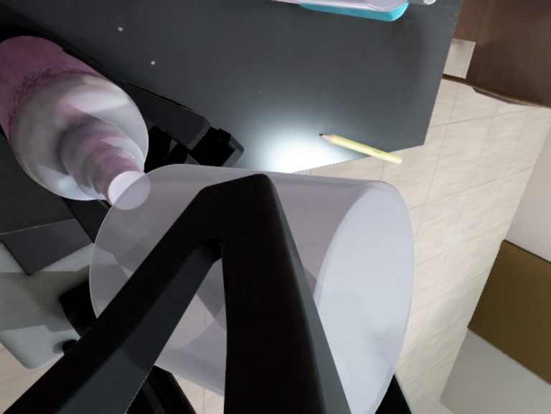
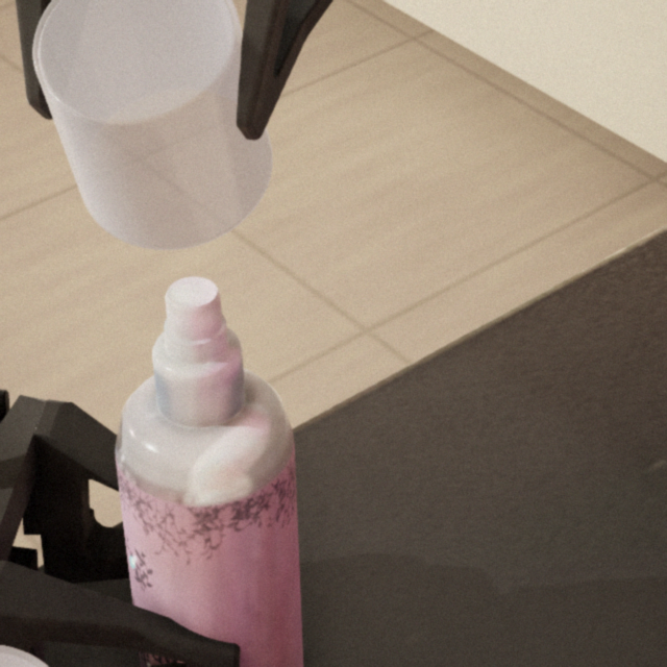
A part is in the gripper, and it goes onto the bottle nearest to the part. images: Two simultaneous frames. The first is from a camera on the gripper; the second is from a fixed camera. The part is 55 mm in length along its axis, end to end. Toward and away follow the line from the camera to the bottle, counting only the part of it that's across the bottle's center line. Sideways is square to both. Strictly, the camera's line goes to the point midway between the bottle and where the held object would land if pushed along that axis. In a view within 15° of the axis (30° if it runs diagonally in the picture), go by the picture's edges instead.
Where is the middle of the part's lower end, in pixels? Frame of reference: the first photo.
(178, 259)
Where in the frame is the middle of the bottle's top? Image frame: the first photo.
(129, 190)
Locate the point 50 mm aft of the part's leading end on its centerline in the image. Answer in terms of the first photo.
(349, 304)
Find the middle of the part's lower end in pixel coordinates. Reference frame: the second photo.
(175, 167)
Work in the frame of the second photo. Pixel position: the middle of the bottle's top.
(192, 291)
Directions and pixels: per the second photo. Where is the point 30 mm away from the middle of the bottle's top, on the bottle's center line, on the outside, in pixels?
(183, 200)
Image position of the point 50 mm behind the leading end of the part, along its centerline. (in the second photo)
(139, 49)
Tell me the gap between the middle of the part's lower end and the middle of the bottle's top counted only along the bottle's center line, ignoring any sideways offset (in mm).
38.3 mm
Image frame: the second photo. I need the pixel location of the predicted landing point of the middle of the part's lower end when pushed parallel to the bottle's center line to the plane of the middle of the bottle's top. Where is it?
(187, 284)
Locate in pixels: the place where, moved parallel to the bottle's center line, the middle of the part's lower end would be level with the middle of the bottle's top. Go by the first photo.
(127, 200)
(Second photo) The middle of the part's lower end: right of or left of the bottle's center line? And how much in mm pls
Left, 1.2 mm
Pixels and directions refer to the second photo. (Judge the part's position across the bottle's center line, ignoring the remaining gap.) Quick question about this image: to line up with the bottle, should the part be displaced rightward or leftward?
It should be displaced rightward.
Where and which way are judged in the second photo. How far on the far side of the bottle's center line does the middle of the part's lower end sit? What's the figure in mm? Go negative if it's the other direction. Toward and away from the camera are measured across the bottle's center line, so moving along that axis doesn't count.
3.4
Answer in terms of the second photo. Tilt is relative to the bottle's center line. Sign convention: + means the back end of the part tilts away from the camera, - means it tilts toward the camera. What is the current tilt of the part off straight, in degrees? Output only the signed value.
-22
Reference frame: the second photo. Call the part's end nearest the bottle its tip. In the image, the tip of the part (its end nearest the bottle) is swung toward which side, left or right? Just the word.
right
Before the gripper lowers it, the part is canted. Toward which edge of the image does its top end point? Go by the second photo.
Left
